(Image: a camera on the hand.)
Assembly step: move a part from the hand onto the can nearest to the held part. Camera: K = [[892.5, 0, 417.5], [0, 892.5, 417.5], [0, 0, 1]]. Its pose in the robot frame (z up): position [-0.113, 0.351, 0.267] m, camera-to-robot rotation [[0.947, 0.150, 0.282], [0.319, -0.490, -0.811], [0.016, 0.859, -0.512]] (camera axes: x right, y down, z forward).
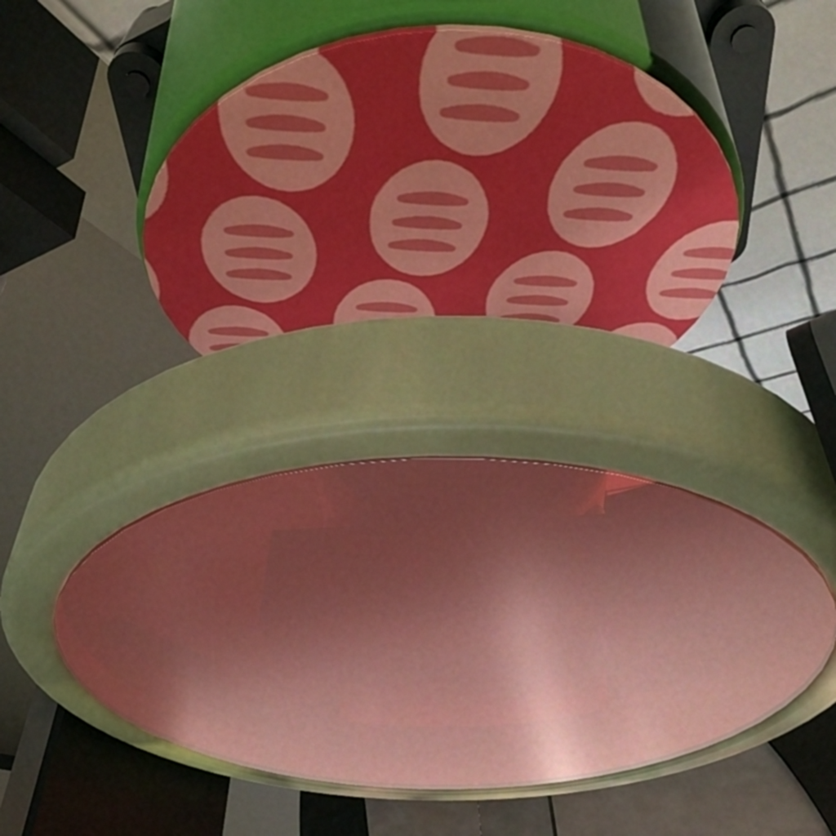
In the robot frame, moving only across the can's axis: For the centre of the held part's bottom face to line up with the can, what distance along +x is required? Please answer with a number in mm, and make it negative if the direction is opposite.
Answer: 2
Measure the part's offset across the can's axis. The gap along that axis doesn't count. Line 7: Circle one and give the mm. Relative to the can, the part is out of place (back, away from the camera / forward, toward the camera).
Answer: Forward, toward the camera, 3 mm
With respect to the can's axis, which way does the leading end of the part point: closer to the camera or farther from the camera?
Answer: farther
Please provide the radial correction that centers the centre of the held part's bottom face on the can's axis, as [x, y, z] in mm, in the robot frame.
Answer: [1.9, -2.3, 0.0]
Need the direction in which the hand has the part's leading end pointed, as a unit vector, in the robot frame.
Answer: [0.07, -0.12, -0.99]
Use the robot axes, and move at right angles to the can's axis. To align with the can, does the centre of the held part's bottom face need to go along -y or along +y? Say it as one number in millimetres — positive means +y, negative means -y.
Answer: -2
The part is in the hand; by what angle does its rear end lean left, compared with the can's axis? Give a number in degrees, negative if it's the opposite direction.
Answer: 1
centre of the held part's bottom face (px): (440, 593)
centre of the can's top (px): (439, 283)
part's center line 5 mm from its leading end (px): (440, 645)
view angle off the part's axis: 62 degrees
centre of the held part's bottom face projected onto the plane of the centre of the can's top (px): (430, 268)
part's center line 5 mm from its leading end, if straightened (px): (441, 648)
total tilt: 8 degrees
